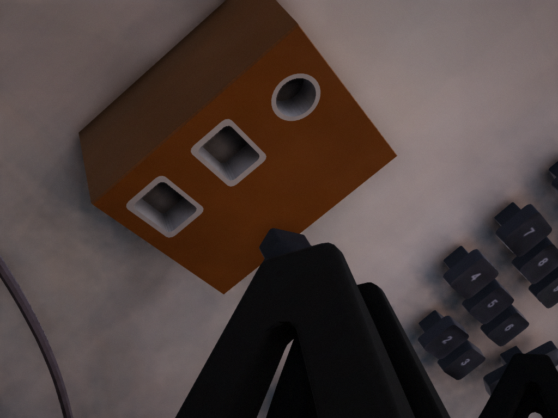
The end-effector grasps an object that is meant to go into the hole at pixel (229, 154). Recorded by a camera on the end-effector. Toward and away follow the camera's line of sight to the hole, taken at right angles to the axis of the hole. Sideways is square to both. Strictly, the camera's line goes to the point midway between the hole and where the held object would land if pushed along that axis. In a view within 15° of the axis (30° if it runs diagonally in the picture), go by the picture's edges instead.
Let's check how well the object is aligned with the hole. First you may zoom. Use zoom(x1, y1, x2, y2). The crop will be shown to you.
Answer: zoom(140, 110, 380, 350)
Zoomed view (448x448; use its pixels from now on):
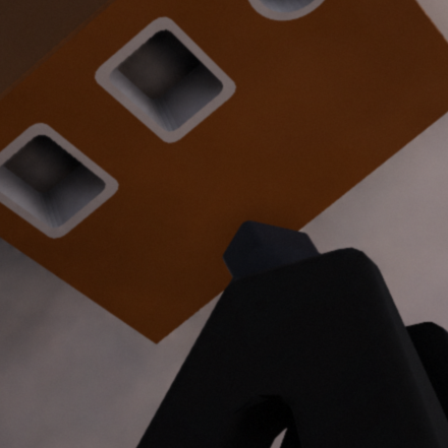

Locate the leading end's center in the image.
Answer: [265, 247]

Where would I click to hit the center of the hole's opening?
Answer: [167, 82]

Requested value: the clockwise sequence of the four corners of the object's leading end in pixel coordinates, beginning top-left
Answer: [244, 219], [310, 234], [285, 273], [219, 260]

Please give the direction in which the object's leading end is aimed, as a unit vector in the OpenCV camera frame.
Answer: [-0.36, -0.59, 0.73]

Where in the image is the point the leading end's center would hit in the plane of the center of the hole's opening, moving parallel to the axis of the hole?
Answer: [207, 137]

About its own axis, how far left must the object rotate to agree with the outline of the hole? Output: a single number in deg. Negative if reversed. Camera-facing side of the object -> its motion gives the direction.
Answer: -23.7

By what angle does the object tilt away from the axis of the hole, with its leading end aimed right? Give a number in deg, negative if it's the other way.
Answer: -1.8

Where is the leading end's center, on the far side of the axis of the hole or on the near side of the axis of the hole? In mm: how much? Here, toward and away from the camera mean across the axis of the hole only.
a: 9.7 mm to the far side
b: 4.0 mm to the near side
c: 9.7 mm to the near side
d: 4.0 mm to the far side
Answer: a

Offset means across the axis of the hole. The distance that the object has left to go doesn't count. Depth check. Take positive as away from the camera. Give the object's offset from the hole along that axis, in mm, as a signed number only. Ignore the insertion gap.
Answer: +9.7

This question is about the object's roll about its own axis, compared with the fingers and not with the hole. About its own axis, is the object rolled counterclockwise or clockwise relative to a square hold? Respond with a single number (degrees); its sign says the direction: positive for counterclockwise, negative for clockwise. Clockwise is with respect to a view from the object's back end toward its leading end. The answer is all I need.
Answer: 23.9

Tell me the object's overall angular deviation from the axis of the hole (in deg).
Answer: 2.0 degrees
